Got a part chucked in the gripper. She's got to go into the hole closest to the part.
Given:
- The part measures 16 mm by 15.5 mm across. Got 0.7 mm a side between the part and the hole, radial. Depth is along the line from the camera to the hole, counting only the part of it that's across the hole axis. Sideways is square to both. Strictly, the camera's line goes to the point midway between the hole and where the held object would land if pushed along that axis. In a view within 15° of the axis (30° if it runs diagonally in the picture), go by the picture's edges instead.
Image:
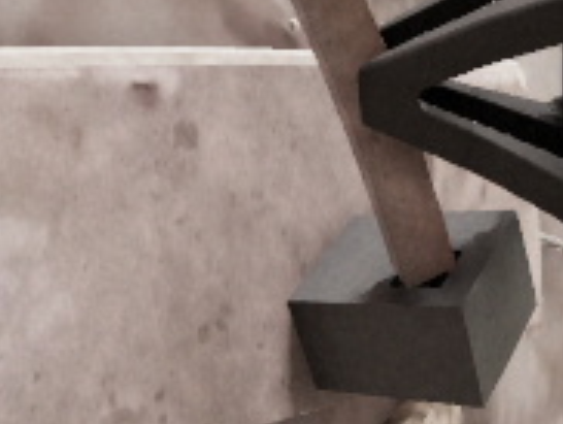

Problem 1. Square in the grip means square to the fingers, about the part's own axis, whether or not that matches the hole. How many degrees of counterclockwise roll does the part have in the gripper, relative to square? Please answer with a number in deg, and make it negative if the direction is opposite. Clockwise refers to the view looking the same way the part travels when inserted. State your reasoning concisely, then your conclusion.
Across its leading end, its midline runs from [398, 277] to [448, 254]
Square in the fingers, that would run from [397, 273] to [450, 258]
So it's rolled about 15° counterclockwise
So: 15
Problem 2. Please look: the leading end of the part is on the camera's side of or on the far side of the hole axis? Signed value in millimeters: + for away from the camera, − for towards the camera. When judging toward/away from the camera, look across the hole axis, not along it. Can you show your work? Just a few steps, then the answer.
Leading end at [423, 265], hole at [426, 267]
Gap along the axis ≈ 1.9 mm
Pushed straight in, it lands at [425, 272]
Its miss has a component of 4.0 px towards the camera
Scale that way ≈ 1.92 px/mm
Offset = 4.0 / 1.92 = 2.1 mm
So: -2.1
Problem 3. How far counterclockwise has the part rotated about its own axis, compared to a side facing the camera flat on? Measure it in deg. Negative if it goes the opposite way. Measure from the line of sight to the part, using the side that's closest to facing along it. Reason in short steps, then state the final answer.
Across its leading end, its midline runs from [398, 277] to [448, 254]
Square to the camera, that would run from [397, 275] to [450, 256]
So it's rolled about 10° counterclockwise
So: 10
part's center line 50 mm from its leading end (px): [365, 93]
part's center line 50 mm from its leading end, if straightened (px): [366, 91]
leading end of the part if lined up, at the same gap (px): [424, 261]
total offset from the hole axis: 2.1 mm
